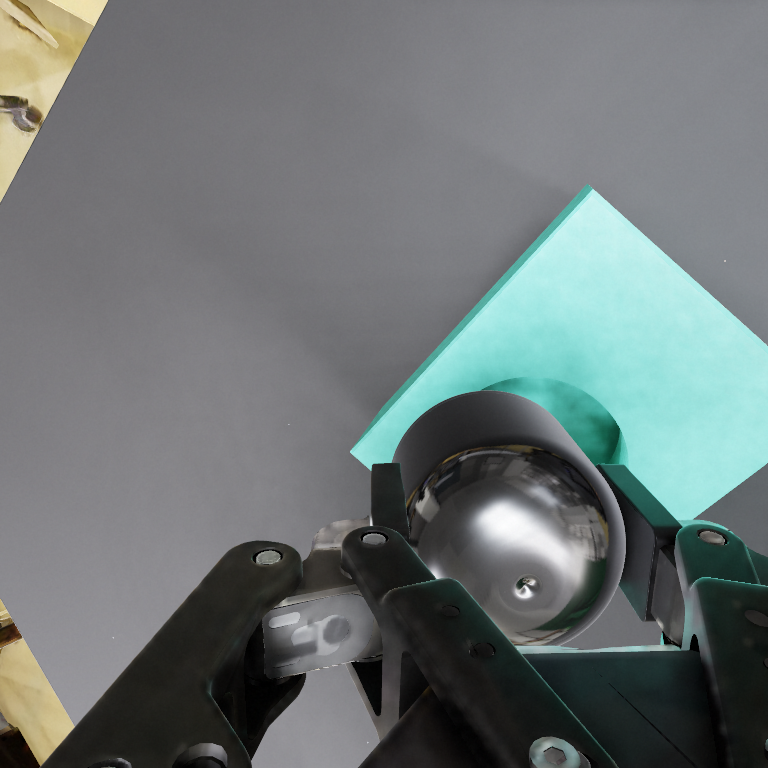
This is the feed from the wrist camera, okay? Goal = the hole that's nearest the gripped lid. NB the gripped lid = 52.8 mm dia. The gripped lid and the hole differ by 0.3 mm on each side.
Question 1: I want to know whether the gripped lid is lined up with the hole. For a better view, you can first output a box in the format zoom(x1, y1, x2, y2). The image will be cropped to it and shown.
zoom(348, 250, 768, 670)
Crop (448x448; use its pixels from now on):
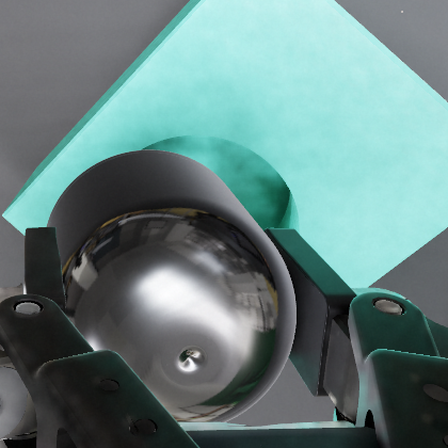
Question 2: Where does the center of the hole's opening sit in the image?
[195, 228]
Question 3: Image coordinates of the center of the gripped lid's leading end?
[144, 245]
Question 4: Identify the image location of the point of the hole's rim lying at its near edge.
[213, 136]
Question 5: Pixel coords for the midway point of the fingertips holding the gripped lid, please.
[153, 258]
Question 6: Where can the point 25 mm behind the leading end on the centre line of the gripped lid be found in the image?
[162, 291]
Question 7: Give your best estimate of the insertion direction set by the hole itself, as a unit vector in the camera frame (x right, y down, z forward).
[0.25, -0.31, 0.92]
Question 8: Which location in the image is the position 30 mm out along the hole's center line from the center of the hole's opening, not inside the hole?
[190, 282]
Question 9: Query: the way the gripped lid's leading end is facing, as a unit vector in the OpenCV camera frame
[-0.02, -0.27, 0.96]
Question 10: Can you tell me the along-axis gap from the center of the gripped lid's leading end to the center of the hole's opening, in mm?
12.6
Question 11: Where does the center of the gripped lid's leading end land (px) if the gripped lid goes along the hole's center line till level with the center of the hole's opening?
[149, 225]
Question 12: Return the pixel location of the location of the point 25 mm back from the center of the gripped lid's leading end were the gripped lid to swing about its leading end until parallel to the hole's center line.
[132, 294]
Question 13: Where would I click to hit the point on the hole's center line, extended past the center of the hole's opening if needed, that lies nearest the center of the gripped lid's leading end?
[193, 248]
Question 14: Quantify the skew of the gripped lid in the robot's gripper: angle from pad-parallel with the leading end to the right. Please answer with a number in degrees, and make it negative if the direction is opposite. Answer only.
0
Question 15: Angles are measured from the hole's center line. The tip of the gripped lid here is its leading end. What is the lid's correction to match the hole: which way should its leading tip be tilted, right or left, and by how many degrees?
Right, 15 degrees
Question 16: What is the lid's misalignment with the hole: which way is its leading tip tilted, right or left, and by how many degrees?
Left, 15 degrees
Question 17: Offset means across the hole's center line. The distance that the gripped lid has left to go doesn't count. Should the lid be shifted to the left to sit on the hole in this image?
No
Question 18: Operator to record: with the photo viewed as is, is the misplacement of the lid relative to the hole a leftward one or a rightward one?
Leftward
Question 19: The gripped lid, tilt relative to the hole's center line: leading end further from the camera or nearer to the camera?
further
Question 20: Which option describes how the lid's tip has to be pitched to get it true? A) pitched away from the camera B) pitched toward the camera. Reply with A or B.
B
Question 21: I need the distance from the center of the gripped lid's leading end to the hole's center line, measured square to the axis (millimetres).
12.7
